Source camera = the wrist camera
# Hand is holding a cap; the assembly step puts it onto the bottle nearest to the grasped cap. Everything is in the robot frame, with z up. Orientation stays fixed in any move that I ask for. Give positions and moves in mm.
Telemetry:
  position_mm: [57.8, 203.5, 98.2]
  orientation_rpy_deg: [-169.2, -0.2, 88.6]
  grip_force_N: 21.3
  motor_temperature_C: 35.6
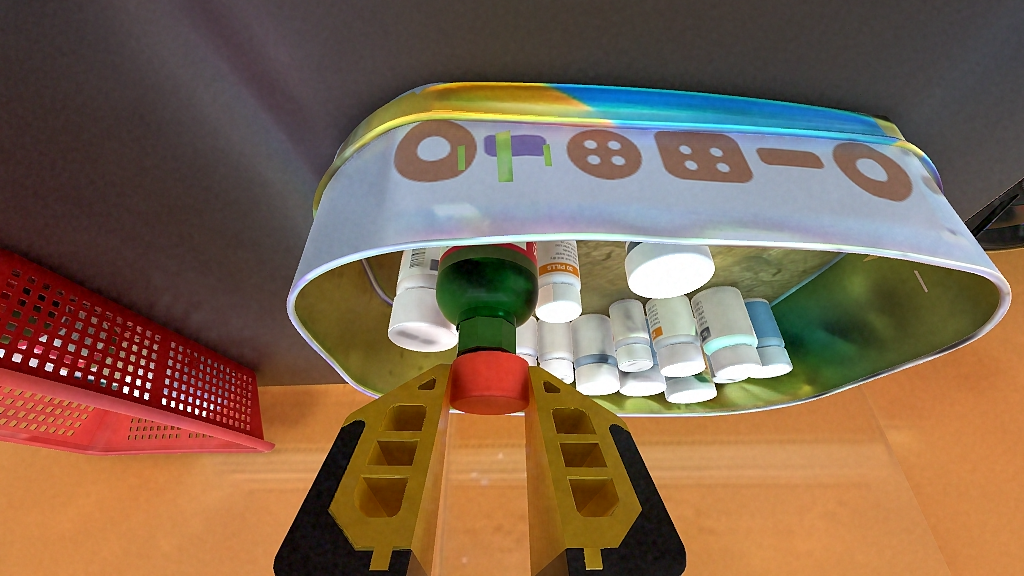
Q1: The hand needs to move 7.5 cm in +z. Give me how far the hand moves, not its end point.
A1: [0.0, 0.0, 75.0]

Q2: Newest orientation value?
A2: [-169.2, -0.2, 88.6]

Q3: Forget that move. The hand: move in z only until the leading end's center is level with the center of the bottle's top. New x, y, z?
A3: [57.8, 203.5, 95.6]
